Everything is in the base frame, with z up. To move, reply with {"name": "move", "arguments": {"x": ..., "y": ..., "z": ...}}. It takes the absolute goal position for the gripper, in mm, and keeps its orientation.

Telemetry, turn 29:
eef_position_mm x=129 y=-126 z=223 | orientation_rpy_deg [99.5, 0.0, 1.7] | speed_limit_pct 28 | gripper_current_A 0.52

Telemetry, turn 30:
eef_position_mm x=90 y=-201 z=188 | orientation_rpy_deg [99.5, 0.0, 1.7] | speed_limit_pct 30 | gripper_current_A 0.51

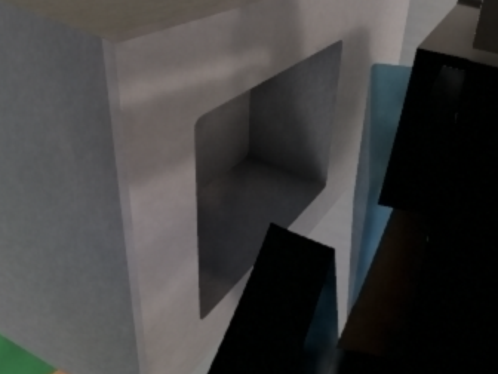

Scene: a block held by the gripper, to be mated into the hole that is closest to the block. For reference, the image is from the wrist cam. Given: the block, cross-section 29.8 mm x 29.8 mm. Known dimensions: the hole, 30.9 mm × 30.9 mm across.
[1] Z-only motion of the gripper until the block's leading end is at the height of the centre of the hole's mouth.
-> {"name": "move", "arguments": {"x": 90, "y": -201, "z": 176}}

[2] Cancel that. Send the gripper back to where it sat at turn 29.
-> {"name": "move", "arguments": {"x": 129, "y": -126, "z": 223}}

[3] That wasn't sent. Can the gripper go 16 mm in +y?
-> {"name": "move", "arguments": {"x": 90, "y": -185, "z": 188}}
